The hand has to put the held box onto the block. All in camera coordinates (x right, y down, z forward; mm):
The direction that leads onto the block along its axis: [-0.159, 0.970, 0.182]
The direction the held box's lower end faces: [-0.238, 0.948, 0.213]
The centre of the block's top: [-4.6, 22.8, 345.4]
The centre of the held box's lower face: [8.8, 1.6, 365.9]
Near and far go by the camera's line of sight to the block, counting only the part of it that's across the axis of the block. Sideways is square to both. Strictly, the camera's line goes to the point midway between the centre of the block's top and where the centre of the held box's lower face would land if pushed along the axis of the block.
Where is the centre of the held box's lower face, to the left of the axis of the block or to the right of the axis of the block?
right
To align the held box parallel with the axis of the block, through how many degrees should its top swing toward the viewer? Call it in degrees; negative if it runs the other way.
-2
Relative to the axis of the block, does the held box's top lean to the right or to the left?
right
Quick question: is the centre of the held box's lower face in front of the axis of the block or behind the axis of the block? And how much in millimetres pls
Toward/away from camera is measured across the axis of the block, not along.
behind, 24.5 mm
